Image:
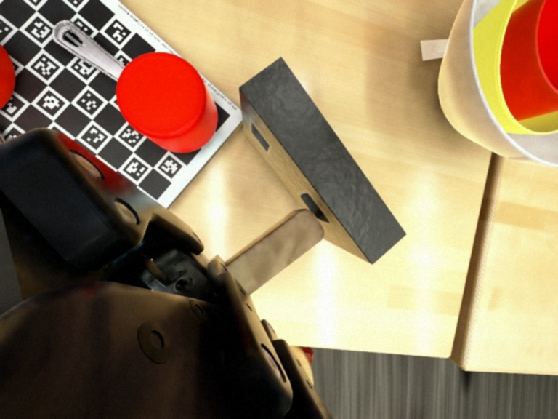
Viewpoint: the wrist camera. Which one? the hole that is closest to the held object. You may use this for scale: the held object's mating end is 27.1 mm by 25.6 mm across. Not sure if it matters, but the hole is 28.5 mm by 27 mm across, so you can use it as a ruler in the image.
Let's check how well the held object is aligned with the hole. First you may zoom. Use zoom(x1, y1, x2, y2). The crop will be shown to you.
zoom(200, 150, 380, 330)
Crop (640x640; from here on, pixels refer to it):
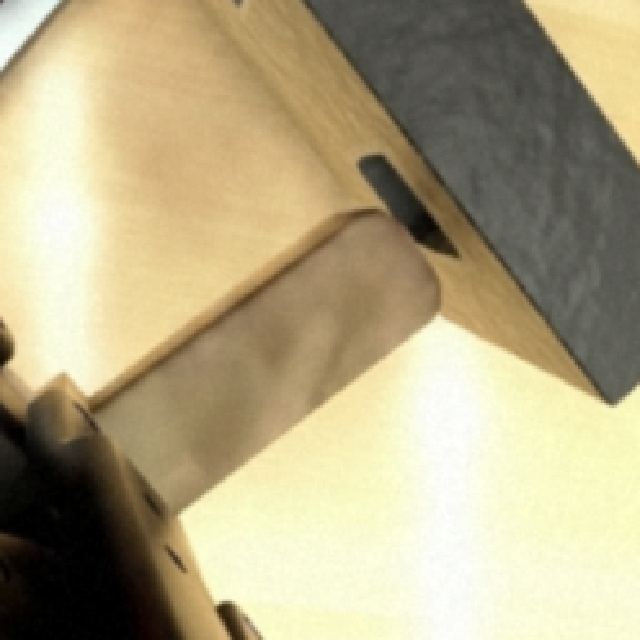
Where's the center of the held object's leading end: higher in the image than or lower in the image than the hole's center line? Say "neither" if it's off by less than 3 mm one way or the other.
lower
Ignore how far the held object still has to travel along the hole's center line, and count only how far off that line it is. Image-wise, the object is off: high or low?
Low
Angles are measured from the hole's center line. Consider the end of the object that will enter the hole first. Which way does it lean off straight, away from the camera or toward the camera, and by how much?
Away from the camera, 14°
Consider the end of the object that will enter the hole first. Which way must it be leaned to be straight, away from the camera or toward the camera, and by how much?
Toward the camera, 14°
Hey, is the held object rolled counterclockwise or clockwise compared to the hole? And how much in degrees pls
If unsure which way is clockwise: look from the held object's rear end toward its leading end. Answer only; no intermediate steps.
clockwise, 2 deg
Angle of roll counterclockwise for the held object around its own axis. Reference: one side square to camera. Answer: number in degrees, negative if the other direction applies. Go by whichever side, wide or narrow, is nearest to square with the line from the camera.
-18
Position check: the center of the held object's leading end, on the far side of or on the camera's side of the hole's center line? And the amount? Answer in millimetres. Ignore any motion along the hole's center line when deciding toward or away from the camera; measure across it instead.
Unclear from this view: somewhere between 13.0 mm to the camera's side and 2.0 mm to the camera's side. A closer look or another angle would help.
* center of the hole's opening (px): (402, 205)
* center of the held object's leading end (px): (391, 248)
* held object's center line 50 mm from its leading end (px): (197, 408)
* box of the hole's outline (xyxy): [357, 154, 460, 258]
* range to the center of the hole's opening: 14.9 cm
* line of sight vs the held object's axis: 67 deg
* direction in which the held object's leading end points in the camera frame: [0.76, -0.57, 0.31]
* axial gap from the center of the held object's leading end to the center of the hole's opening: 8.8 mm
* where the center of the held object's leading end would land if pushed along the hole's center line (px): (424, 221)
